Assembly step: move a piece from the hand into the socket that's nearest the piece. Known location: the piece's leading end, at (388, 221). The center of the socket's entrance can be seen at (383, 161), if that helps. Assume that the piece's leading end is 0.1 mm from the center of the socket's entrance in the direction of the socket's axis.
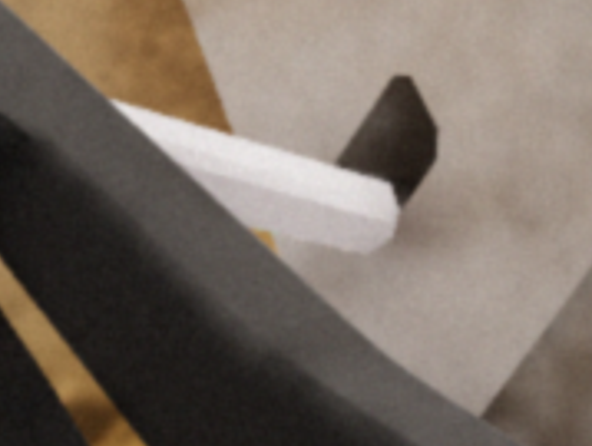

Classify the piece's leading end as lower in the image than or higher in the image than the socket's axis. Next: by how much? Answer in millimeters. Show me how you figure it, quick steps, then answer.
Leading end at (388, 221), socket at (383, 161)
Gap along the axis ≈ 0.1 mm
Pushed straight in, it lands at (389, 221)
Its miss has a component of 58.3 px toward the bottom of the picture
Scale that way ≈ 14.99 px/mm
Offset = 58.3 / 14.99 = 3.9 mm
Final answer: lower, 3.9 mm
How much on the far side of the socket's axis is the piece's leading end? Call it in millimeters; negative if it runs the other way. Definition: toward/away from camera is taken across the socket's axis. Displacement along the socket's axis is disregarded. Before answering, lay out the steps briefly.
Leading end at (388, 221), socket at (383, 161)
Gap along the axis ≈ 0.1 mm
Pushed straight in, it lands at (389, 221)
Its miss has a component of 17.0 px nearer to the camera
Scale that way ≈ 8.41 px/mm
Offset = 17.0 / 8.41 = 2.0 mm
Final answer: -2.0
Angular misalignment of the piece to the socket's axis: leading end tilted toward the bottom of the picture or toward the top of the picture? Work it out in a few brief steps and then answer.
Leading end at (388, 221)
10 mm back along its center line: (268, 190)
If it were straight, that would be at (266, 198)
The difference has a component of 8.0 px toward the top of the picture
At about 15.96 px/mm, that's 8.0 / 15.96 = 0.5 mm
Its rear end leans asin(0.5 / 10) = 3° that way, so its leading end points toward the bottom of the picture
Final answer: down
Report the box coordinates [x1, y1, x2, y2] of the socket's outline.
[326, 61, 446, 264]
